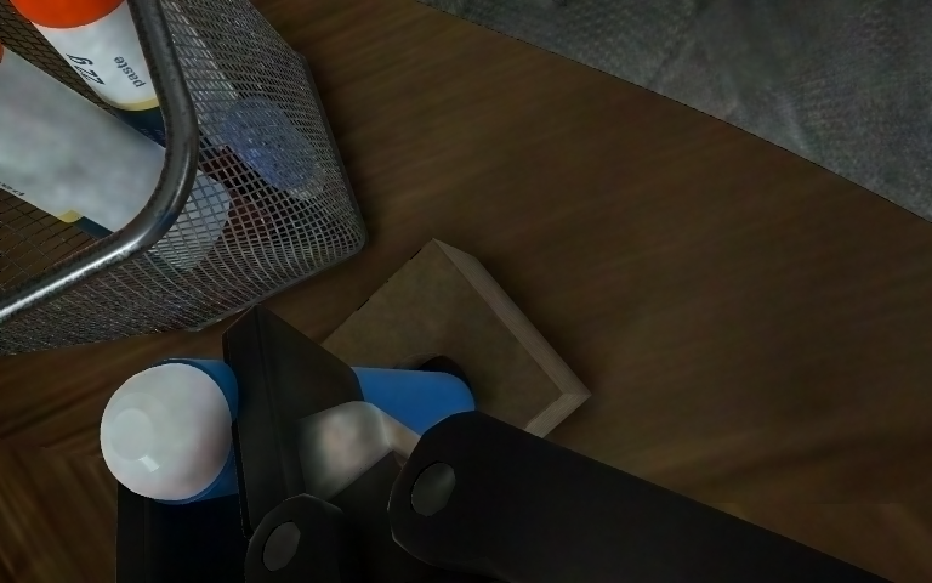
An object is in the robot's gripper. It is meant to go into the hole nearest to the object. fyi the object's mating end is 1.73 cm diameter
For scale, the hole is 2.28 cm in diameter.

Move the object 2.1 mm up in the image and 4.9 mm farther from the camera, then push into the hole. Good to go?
Yes. It's already straight, so go ahead.
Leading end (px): (439, 410)
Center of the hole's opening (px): (426, 401)
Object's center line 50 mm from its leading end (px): (340, 418)
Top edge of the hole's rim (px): (425, 351)
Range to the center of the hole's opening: 21.7 cm
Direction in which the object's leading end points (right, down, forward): [0.32, 0.09, 0.94]
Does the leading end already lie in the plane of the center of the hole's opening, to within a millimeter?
No
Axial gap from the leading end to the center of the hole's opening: 4.1 mm
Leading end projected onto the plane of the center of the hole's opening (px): (445, 410)
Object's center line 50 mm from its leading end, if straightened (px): (338, 413)
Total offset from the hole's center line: 5.3 mm
